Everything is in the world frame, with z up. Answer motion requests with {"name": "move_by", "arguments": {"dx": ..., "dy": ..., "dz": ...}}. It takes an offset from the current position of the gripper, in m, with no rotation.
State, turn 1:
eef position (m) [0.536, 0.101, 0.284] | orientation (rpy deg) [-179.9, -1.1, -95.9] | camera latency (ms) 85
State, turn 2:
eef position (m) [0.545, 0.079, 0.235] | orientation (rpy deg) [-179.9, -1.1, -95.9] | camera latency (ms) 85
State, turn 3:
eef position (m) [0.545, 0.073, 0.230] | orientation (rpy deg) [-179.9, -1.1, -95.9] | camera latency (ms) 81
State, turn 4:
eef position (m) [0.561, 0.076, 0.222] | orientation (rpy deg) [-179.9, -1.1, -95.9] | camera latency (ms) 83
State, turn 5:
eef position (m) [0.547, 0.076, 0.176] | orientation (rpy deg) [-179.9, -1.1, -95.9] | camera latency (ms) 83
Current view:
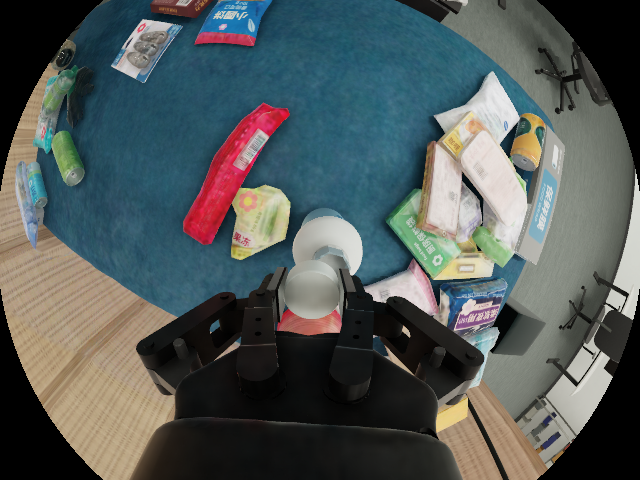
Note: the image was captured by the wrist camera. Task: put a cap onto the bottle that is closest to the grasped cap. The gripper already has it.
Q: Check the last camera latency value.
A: 83 ms
